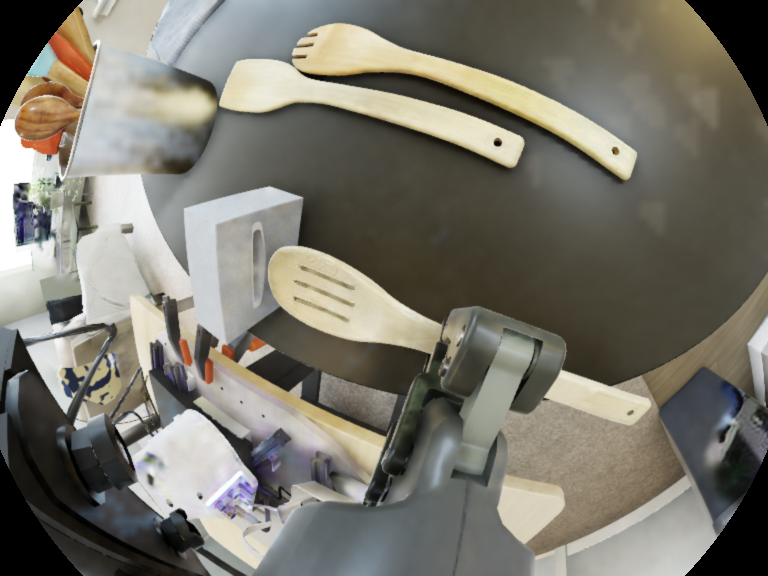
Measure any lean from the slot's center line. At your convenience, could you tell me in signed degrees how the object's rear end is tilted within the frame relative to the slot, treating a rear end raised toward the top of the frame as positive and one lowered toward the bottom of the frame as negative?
+3°
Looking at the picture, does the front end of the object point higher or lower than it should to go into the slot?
lower
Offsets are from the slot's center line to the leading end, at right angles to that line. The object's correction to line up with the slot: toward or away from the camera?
Toward
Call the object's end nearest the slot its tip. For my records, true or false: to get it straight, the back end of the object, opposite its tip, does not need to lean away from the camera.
True
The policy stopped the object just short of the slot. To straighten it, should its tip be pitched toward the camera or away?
Its tip should be pitched away from the camera.
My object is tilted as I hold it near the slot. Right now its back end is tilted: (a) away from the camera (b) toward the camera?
a
